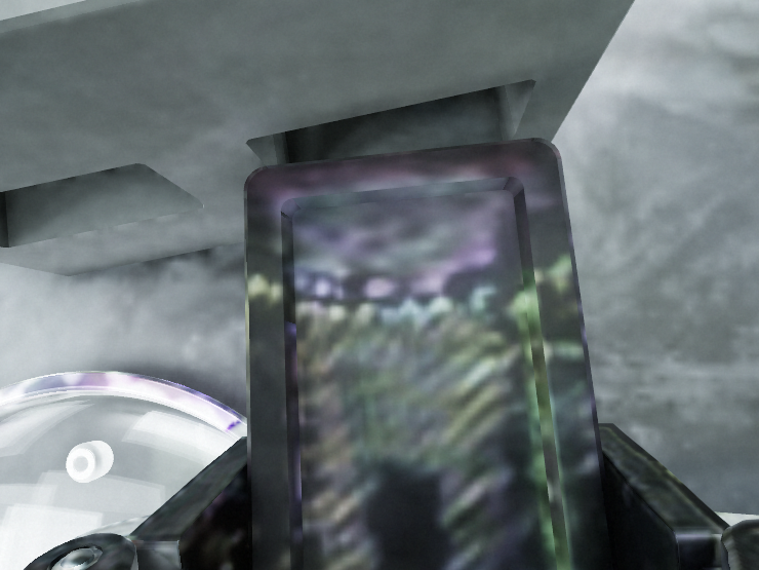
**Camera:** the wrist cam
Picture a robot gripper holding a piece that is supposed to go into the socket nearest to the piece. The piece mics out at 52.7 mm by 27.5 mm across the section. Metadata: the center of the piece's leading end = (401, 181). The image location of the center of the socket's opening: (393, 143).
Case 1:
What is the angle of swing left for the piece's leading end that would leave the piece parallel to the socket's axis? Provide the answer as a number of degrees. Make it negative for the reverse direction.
6
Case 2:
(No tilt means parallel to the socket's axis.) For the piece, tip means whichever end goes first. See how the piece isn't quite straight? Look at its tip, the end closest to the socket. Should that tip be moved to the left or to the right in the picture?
Left
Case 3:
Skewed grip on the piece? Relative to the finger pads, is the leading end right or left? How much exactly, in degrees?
left, 1 degree
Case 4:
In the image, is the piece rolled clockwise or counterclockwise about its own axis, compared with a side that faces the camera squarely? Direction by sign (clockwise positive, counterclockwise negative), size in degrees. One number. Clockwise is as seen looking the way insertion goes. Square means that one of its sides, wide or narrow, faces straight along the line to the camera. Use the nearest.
-2
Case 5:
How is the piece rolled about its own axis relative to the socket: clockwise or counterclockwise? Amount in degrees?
0 degrees
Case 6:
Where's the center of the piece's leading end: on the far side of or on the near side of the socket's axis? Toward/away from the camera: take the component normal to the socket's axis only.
near side
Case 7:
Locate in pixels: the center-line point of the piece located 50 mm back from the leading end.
(421, 453)
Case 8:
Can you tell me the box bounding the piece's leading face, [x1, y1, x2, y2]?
[246, 132, 554, 216]
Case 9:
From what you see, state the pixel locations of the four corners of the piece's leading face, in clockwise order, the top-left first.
(246, 165), (554, 132), (523, 194), (292, 216)
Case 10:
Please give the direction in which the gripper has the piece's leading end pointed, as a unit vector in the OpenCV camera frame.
[-0.06, -0.98, 0.18]
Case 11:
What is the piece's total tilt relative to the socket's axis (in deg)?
7 degrees
